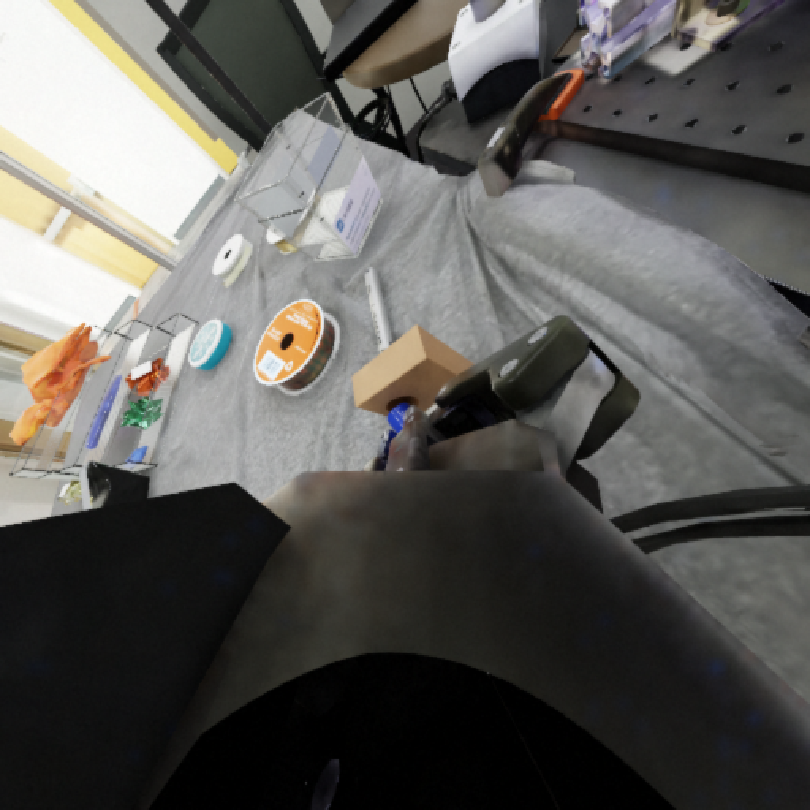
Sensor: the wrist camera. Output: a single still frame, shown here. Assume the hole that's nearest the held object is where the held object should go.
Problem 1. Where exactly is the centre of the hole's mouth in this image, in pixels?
[402, 405]
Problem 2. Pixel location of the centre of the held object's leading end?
[398, 413]
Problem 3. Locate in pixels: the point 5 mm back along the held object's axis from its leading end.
[403, 418]
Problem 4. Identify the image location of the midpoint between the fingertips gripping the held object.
[412, 432]
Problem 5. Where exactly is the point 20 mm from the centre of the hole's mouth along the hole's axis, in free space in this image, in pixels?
[409, 434]
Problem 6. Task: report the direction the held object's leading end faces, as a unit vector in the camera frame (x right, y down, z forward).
[-0.56, -0.66, 0.50]
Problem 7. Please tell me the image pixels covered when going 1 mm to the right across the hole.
1.6
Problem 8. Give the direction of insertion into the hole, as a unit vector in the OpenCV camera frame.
[-0.19, -0.86, 0.48]
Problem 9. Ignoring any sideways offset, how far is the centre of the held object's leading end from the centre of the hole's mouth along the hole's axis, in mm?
5.5 mm
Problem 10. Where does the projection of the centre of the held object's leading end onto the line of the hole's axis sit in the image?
[404, 412]
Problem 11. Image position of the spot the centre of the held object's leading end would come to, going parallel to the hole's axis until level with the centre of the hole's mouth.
[396, 405]
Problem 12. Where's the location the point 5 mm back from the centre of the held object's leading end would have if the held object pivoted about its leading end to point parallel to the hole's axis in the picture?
[399, 420]
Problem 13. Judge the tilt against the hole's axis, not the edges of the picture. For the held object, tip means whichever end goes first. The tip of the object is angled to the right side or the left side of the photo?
It is angled to the left side.
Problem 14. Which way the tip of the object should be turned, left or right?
It should be turned to the right.
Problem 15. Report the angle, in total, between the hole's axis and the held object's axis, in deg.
24
